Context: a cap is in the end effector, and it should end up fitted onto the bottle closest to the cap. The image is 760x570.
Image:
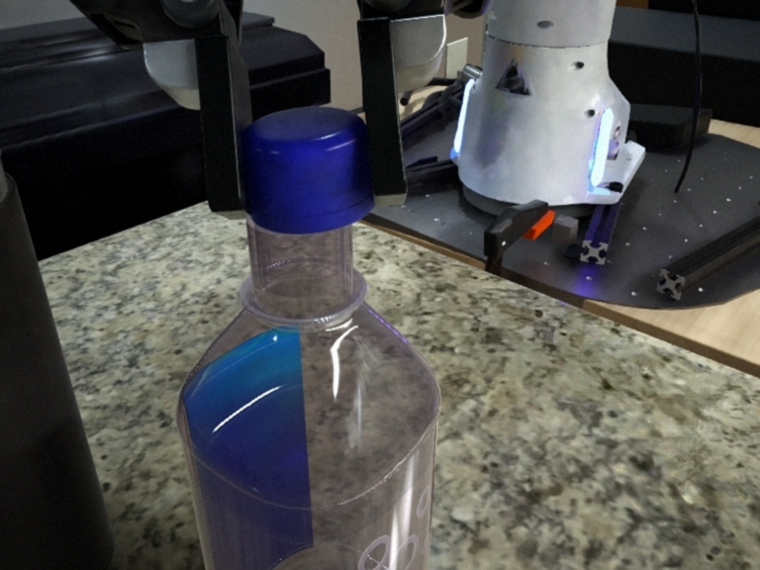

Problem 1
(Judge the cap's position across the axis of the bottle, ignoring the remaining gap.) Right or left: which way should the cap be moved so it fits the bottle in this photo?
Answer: left

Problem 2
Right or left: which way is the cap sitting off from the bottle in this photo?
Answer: right

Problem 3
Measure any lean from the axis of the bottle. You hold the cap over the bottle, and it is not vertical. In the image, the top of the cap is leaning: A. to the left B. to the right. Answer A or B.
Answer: A

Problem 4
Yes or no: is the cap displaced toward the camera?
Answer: Yes

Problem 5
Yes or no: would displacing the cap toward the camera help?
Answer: No
